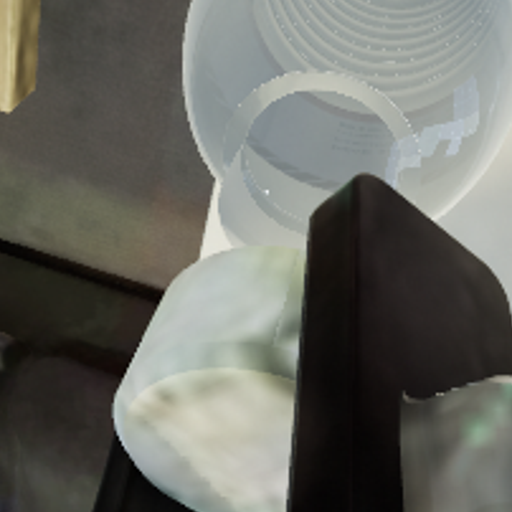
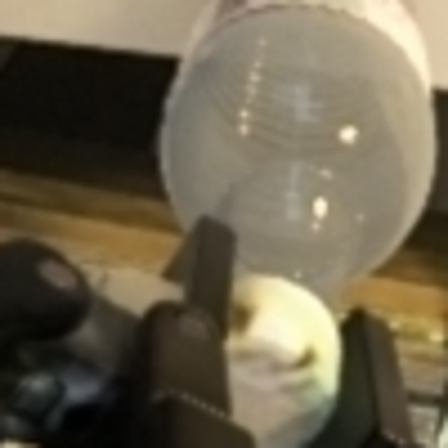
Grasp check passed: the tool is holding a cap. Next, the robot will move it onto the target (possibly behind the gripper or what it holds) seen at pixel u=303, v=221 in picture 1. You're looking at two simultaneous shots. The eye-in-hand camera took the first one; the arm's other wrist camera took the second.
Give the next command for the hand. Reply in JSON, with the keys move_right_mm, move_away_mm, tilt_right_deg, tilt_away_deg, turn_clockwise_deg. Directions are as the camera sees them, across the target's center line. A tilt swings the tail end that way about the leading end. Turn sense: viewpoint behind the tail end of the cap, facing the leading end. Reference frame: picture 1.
{"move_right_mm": -2.2, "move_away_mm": 2.7, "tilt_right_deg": -1, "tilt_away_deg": 1, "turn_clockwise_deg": 0}
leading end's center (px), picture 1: (284, 349)
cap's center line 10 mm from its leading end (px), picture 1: (264, 425)
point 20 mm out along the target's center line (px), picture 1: (271, 322)
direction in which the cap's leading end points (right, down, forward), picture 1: [0.14, -0.66, 0.74]
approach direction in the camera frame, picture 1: [0.16, -0.66, 0.73]
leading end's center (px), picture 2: (257, 344)
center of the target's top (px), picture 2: (283, 269)
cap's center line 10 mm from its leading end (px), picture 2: (251, 383)
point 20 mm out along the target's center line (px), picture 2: (275, 334)
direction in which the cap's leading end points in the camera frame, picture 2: [0.13, -0.36, 0.92]
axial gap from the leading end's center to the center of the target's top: 26 mm
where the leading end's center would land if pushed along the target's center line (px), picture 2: (269, 257)
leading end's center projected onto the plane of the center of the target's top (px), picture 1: (324, 210)
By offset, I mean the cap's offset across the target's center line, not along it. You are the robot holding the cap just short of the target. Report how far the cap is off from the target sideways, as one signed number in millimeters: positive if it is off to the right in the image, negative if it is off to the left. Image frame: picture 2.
-3 mm
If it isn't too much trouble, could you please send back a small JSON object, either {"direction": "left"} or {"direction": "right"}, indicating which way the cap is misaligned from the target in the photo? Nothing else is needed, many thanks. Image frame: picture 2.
{"direction": "left"}
